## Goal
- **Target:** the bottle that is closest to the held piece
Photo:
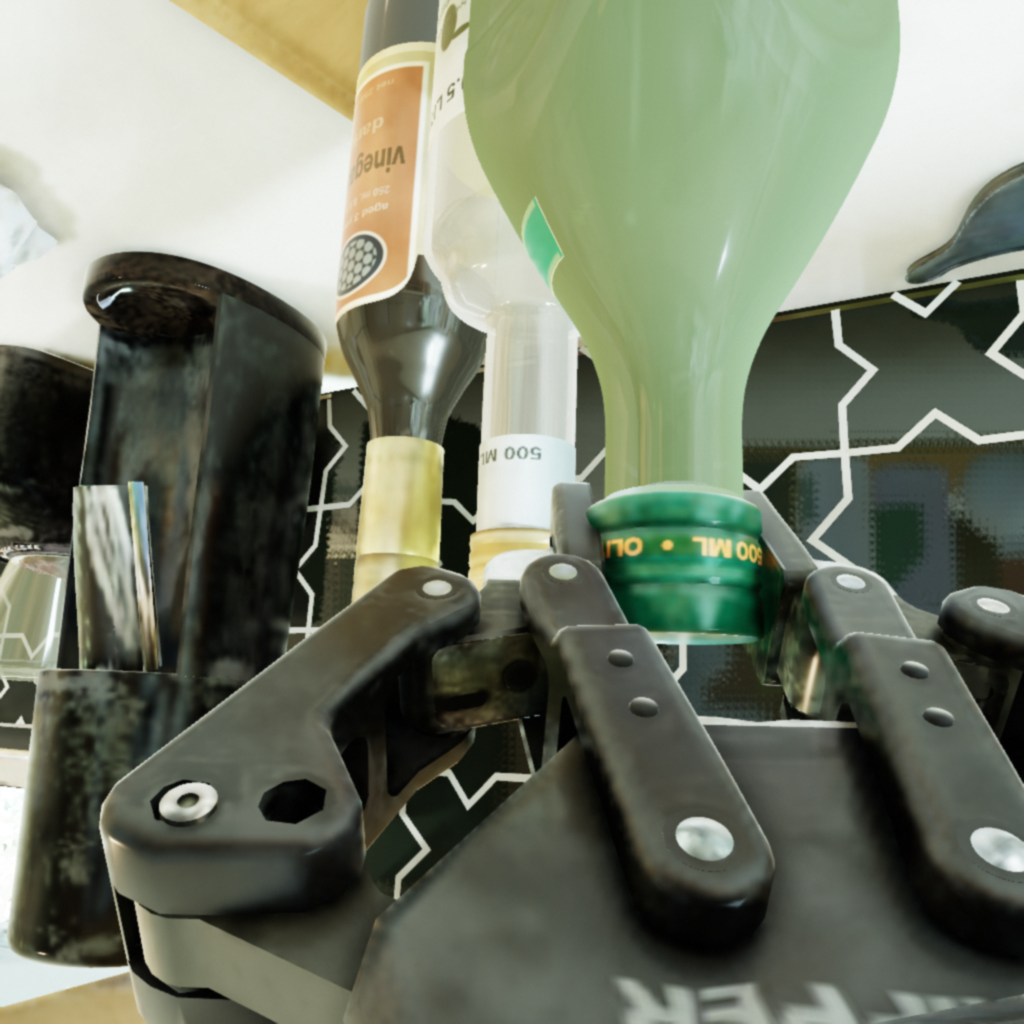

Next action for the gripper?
Shift the held piece 3.8 mm further from the camera. Then push it straight on.
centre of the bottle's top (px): (673, 502)
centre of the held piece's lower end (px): (671, 509)
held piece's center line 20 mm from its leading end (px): (672, 620)
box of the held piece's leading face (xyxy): [585, 488, 761, 526]
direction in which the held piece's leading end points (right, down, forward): [0.04, -0.98, 0.21]
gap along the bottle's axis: 2.3 mm
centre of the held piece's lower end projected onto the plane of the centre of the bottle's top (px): (671, 497)
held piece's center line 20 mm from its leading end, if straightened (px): (672, 620)
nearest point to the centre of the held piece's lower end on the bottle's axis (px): (673, 514)
